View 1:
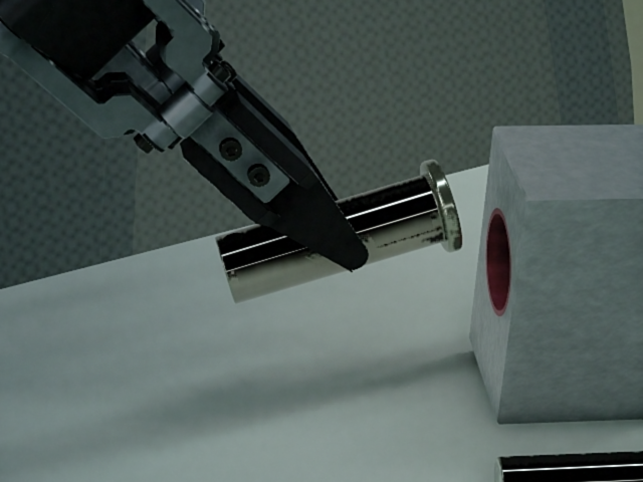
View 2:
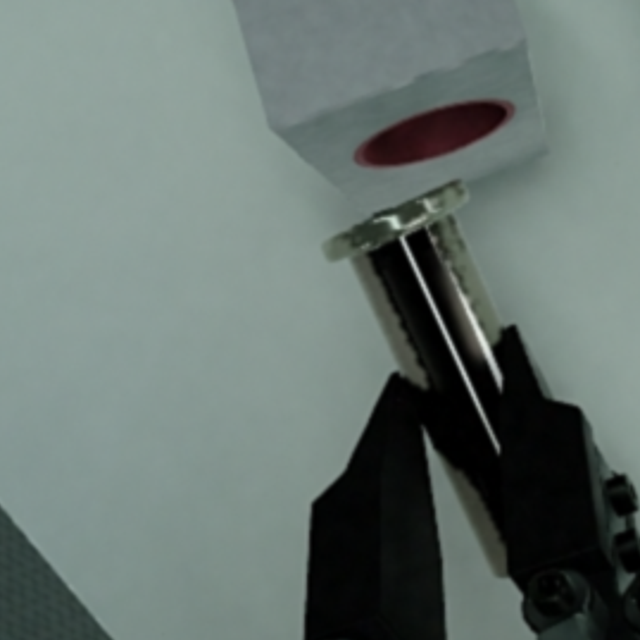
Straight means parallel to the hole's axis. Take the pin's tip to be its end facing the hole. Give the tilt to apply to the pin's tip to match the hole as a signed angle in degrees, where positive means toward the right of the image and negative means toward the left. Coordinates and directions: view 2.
+7°

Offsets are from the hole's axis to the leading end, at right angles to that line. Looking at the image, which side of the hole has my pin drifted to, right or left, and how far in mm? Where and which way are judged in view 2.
Left, 11.2 mm

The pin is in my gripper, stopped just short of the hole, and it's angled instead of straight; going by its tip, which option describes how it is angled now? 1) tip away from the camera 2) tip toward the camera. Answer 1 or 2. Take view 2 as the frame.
2

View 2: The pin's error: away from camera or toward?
Toward the camera.

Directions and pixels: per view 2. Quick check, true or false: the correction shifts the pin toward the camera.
False

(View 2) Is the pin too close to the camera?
Yes.
